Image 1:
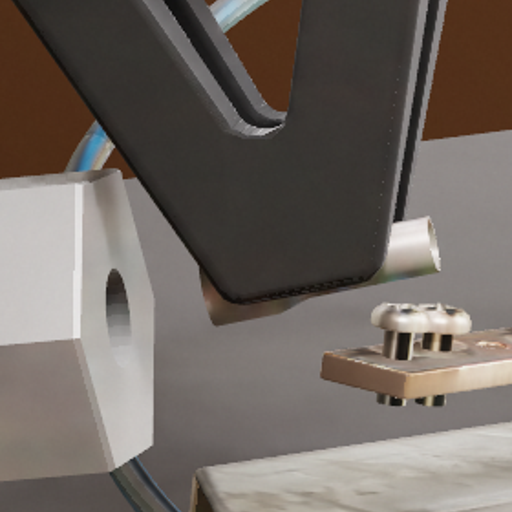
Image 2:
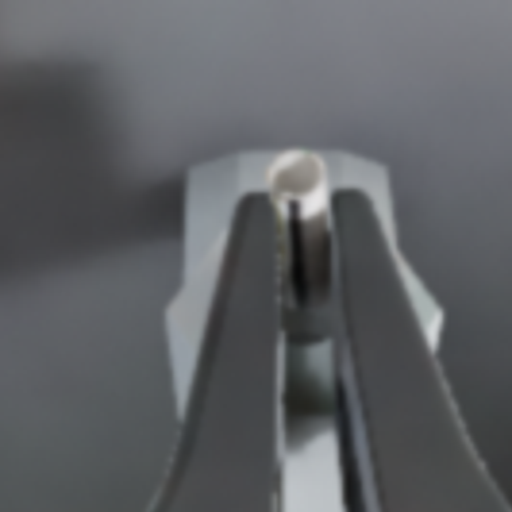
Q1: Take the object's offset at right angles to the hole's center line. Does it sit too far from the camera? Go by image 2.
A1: No.
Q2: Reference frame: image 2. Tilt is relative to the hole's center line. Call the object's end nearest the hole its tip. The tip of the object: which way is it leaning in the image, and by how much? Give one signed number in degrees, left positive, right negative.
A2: -3°
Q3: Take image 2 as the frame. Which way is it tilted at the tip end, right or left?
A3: right
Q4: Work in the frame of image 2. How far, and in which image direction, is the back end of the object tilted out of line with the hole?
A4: 3° to the left
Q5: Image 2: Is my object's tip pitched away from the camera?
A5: Yes.
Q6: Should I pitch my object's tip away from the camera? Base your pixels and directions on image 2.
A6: No.
